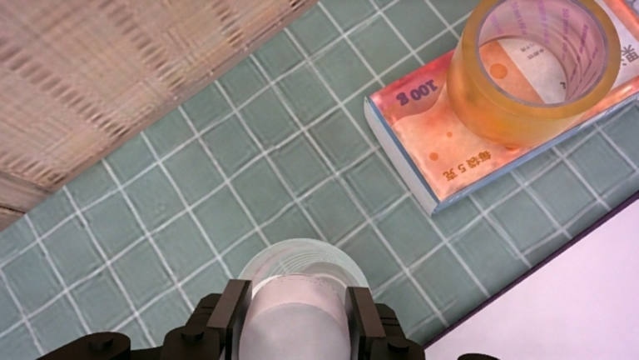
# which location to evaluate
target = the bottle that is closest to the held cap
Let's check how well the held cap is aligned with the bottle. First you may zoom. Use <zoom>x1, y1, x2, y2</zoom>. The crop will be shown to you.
<zoom>180, 160, 380, 360</zoom>
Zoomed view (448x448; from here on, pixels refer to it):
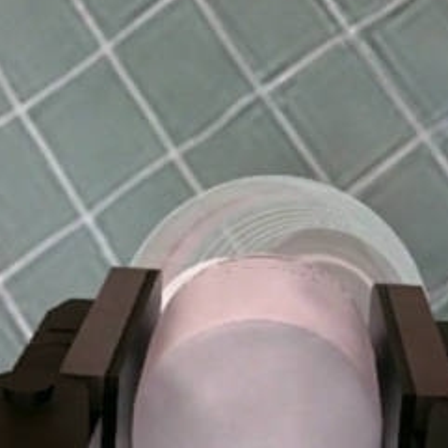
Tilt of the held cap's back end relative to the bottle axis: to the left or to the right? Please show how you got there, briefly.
Leading end at (261, 356)
20 mm back along its center line: (256, 432)
If it were straight, that would be at (243, 363)
The difference has a component of 12.3 px to the right
At about 8.14 px/mm, that's 12.3 / 8.14 = 1.5 mm
Its back end leans asin(1.5 / 20) = 4° that way, so its leading end points to the left
Answer: right
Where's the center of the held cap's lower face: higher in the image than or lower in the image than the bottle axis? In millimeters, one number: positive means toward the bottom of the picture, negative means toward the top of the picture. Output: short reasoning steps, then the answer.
Leading end at (261, 356), bottle at (229, 347)
Gap along the axis ≈ 7.0 mm
Pushed straight on, it lands at (267, 354)
Its miss has a component of 6.9 px toward the bottom of the picture
Scale that way ≈ 7.11 px/mm
Offset = 6.9 / 7.11 = 1.0 mm
Answer: +1.0
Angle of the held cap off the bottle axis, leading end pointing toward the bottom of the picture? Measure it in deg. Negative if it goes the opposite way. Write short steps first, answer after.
Leading end at (261, 356)
20 mm back along its center line: (256, 432)
If it were straight, that would be at (243, 363)
The difference has a component of 69.9 px toward the bottom of the picture
At about 8.61 px/mm, that's 69.9 / 8.61 = 8.1 mm
Its back end leans asin(8.1 / 20) = 24° that way, so its leading end points toward the top of the picture
Answer: -24
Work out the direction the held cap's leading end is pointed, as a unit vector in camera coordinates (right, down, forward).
[-0.02, -0.18, 0.98]
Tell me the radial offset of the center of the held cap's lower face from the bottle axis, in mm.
5.7 mm
